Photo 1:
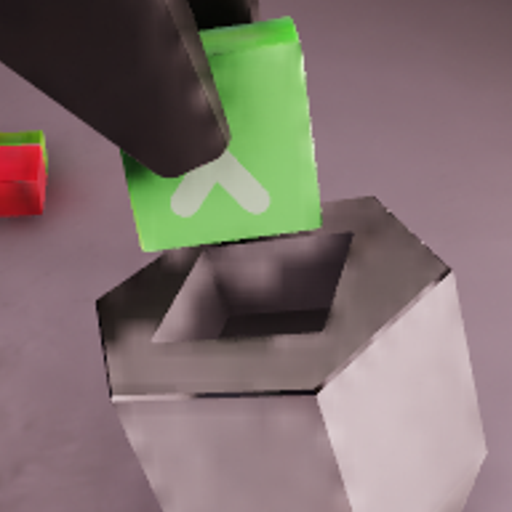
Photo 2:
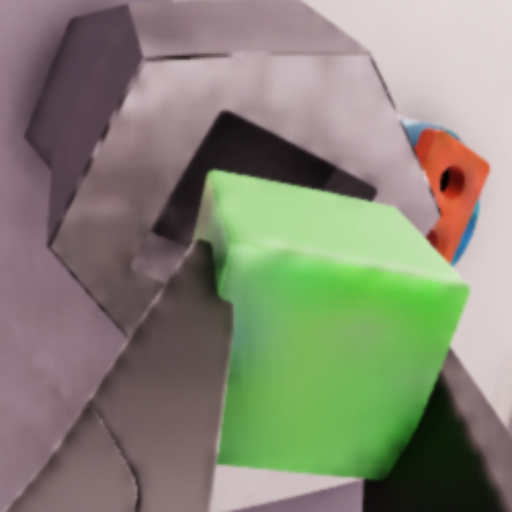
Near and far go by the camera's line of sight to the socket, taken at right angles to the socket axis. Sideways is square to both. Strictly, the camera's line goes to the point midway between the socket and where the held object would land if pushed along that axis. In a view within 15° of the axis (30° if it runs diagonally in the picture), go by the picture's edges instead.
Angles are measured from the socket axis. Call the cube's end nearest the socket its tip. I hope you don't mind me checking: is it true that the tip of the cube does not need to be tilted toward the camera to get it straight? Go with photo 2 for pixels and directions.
No
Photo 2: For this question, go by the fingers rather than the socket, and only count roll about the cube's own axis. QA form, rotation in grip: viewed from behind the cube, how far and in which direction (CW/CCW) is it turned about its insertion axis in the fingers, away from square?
13° CCW
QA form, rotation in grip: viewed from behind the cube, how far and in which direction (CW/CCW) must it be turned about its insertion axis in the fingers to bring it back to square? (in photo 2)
13° CW
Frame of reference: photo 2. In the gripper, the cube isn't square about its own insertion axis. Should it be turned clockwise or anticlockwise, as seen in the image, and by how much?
clockwise, 13°
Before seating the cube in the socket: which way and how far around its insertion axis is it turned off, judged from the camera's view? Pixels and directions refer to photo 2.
counterclockwise 17°
